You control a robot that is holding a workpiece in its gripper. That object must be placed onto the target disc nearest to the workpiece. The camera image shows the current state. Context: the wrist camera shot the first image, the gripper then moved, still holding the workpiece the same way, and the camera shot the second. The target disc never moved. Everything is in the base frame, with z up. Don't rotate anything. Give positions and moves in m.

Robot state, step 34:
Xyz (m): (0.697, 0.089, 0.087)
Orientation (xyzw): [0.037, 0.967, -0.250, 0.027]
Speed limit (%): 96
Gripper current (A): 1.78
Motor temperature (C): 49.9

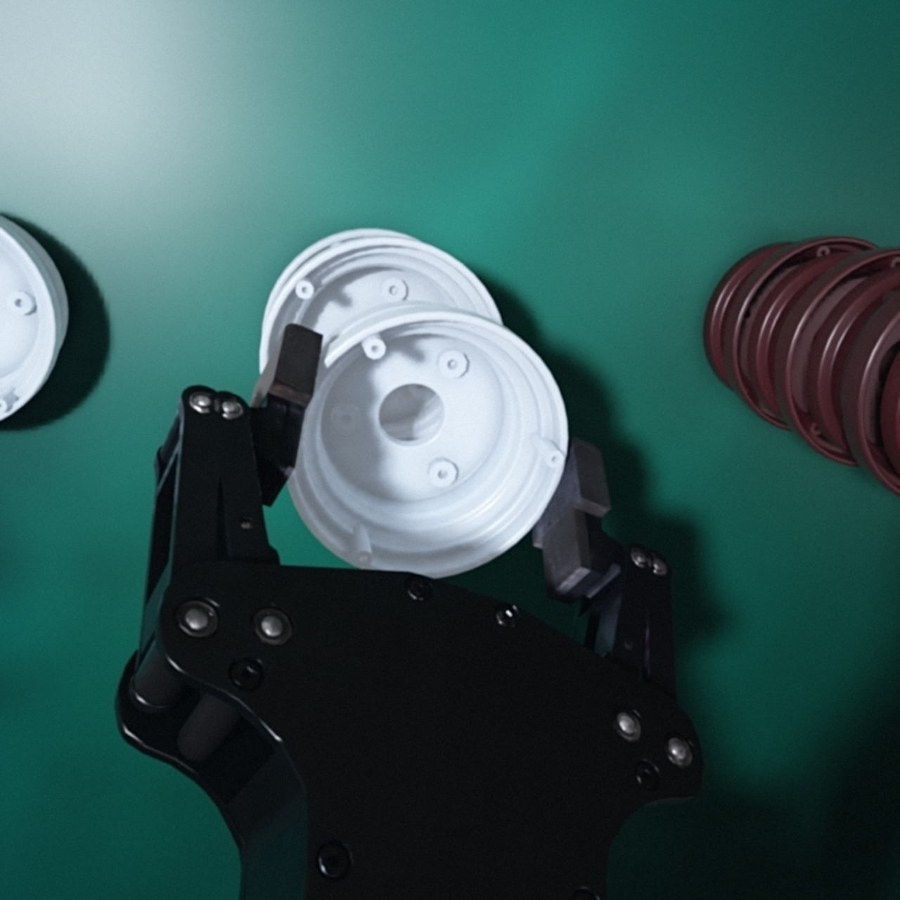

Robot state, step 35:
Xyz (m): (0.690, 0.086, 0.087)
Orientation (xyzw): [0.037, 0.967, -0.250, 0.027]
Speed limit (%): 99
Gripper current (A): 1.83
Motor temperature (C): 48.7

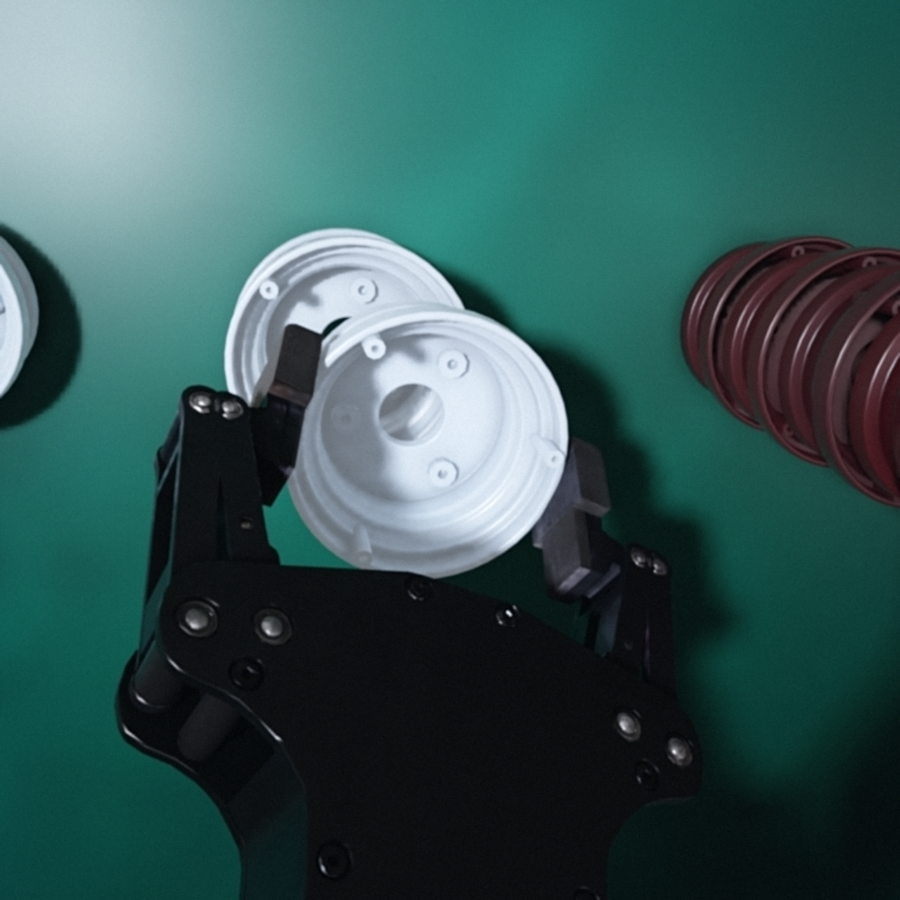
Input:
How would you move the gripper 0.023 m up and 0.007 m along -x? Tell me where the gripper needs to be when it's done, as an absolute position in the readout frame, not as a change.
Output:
(0.683, 0.086, 0.110)

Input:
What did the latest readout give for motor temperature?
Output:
48.7 C

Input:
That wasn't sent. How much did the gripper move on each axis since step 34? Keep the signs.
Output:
(-0.007, -0.003, 0.000)
